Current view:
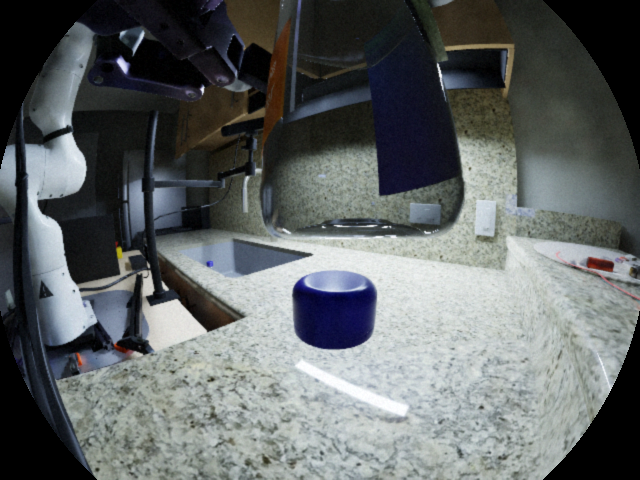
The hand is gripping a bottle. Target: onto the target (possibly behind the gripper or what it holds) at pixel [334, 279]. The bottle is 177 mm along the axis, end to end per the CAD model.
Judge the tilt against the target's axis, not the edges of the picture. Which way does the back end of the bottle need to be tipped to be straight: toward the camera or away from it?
The back end needs to be tipped toward the camera.

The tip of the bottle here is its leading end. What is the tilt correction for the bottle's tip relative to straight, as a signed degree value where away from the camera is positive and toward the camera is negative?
+9°

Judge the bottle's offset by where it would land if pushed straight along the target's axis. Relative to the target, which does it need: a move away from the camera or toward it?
away

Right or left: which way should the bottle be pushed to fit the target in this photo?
It should be pushed to the left.

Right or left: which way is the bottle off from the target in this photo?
It's off to the right.

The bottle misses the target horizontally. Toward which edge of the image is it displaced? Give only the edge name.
right
